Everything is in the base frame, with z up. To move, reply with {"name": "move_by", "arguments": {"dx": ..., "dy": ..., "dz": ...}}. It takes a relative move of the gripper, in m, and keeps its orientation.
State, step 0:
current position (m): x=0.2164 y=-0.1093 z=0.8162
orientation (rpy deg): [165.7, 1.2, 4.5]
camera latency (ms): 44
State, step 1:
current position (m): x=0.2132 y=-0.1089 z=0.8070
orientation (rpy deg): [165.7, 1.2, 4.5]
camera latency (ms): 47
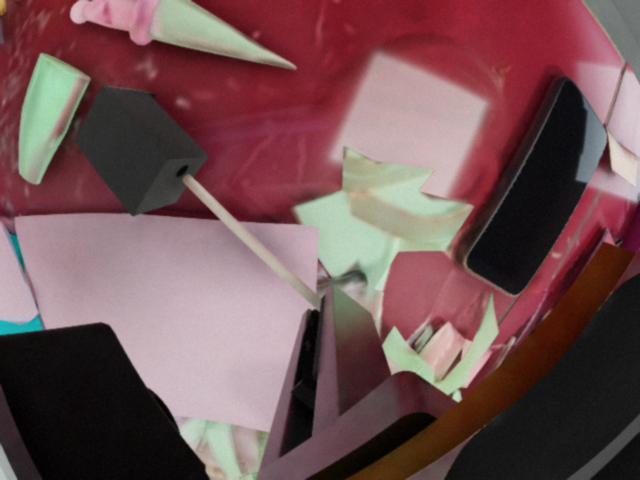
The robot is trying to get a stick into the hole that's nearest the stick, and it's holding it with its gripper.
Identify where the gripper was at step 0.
x=0.2164 y=-0.1093 z=0.8162
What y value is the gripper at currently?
-0.1089 m
